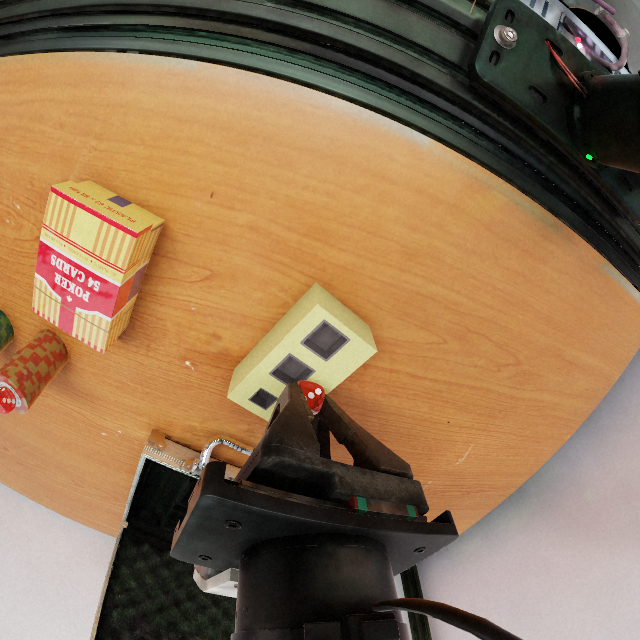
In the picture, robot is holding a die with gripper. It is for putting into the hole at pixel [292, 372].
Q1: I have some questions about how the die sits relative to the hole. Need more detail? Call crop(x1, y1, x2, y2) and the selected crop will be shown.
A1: crop(230, 310, 350, 430)
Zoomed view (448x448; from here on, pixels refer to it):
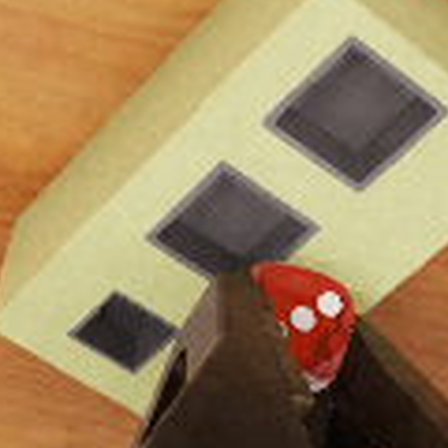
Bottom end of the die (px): [301, 280]
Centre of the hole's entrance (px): [231, 233]
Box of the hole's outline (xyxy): [153, 169, 310, 292]
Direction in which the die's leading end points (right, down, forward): [0.24, -0.85, 0.46]
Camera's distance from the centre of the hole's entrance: 20.8 cm
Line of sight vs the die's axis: 74°
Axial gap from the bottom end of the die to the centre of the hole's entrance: 16.7 mm
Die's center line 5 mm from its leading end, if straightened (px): [302, 301]
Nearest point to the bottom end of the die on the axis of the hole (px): [229, 298]
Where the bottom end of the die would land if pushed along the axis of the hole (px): [299, 215]
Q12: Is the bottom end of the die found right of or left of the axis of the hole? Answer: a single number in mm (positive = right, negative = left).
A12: +11.4
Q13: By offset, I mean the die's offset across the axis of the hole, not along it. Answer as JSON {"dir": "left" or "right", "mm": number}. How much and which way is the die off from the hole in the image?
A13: {"dir": "right", "mm": 11.4}
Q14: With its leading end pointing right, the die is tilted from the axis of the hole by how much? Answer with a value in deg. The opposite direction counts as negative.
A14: +15
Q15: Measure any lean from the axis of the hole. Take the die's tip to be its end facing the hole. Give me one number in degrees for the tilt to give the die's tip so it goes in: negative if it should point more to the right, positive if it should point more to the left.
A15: +15°
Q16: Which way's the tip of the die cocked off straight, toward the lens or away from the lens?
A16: Toward
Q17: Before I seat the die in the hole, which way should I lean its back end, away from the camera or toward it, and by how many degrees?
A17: Toward the camera, by 33 degrees.
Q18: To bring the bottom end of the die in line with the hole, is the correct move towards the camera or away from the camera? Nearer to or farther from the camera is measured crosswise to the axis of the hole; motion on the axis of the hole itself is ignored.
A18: Away
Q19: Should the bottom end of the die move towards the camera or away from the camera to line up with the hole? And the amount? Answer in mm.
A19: Away, 3.9 mm
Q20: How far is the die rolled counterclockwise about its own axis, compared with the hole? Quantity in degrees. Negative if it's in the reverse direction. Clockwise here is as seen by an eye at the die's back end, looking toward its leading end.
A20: +21
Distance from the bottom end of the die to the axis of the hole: 12.0 mm
